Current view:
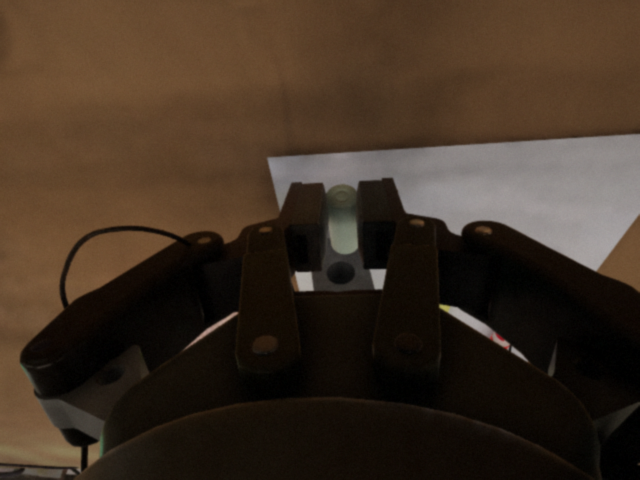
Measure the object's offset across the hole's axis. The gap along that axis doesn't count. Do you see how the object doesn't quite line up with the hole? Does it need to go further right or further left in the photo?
It needs to go further left.
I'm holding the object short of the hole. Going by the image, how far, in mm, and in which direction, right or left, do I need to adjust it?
3.7 mm, left
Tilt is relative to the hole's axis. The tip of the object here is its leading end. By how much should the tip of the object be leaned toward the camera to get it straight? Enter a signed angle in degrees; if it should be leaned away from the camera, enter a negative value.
7.9°
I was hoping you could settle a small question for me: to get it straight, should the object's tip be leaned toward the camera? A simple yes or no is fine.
Yes
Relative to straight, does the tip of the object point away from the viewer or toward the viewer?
away
